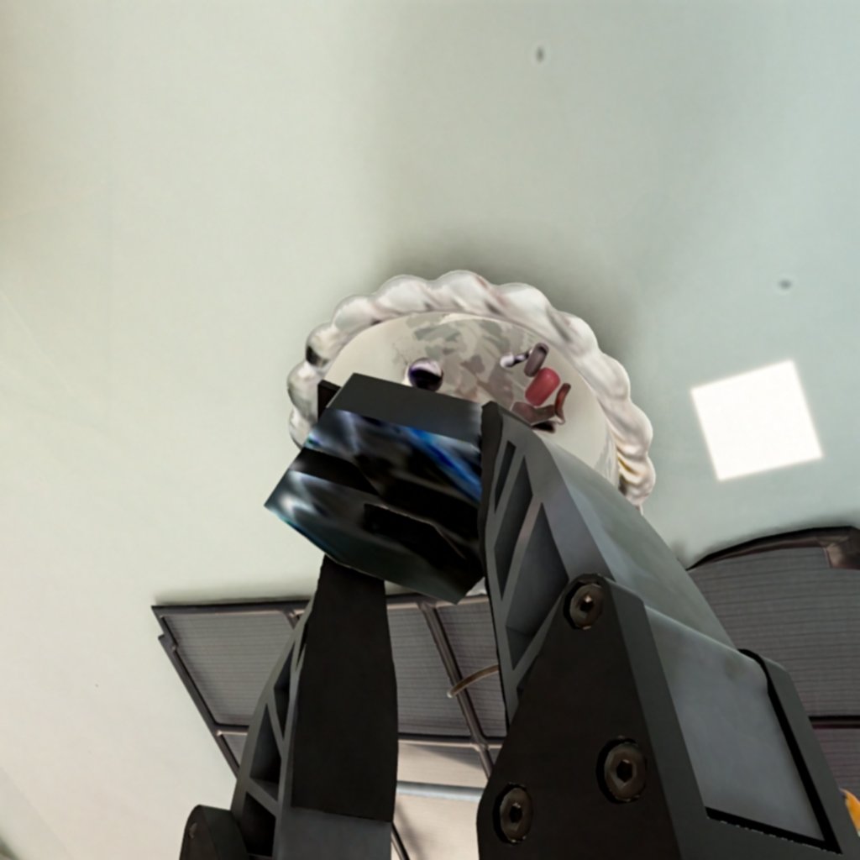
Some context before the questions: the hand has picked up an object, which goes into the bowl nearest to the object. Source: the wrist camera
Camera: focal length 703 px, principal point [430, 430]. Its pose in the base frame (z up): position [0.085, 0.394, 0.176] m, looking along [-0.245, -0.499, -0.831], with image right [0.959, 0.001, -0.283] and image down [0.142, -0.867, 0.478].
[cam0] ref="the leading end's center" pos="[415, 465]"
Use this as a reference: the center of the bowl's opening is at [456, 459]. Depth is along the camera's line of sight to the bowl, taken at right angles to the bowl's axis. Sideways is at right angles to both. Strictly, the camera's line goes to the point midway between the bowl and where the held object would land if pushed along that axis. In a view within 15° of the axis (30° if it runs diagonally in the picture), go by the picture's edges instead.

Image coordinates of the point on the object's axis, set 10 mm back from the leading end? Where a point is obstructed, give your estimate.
[402, 490]

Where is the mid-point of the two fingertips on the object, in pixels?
[406, 478]

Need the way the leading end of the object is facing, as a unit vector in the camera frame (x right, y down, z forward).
[0.27, -0.49, 0.83]

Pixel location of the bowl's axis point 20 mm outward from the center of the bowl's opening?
[433, 507]

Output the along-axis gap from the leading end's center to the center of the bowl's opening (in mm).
11.7

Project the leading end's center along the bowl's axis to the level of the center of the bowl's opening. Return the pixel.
[429, 440]

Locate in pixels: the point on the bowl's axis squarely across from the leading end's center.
[443, 486]

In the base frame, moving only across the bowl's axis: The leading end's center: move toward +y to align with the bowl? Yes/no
no

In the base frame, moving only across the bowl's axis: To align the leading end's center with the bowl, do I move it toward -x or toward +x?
+x

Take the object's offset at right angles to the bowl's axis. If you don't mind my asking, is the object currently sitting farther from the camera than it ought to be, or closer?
closer

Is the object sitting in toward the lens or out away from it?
in

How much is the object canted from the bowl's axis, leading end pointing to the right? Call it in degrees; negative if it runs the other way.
-1

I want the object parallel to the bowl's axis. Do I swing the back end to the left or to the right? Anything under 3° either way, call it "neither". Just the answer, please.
neither

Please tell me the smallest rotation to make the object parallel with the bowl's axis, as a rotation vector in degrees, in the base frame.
[-1, -1, 0]

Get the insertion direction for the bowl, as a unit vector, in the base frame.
[0.00, 0.00, -1.00]

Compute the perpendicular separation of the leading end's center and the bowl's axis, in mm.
8.0
